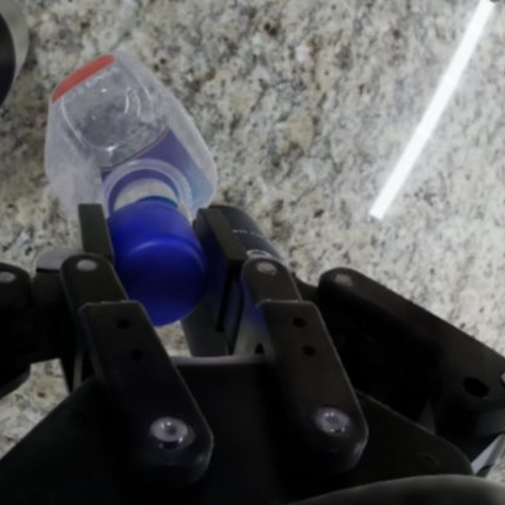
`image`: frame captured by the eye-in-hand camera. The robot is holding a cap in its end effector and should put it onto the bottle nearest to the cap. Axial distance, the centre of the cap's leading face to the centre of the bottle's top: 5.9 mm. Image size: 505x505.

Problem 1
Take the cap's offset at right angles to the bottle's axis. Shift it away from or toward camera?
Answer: Toward

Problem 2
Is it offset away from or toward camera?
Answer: Away

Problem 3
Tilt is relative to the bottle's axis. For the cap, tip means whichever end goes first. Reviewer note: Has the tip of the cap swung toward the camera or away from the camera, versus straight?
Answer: The tip has swung 2° toward the camera.

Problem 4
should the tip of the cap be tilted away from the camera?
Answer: yes

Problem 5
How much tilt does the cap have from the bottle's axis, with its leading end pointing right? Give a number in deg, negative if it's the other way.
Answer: -1
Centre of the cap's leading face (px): (144, 245)
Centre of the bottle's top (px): (153, 228)
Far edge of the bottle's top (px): (163, 261)
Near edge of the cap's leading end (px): (130, 202)
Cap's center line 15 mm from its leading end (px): (153, 271)
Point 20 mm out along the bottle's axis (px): (163, 257)
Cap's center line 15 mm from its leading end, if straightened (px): (152, 269)
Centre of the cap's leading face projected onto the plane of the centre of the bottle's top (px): (142, 237)
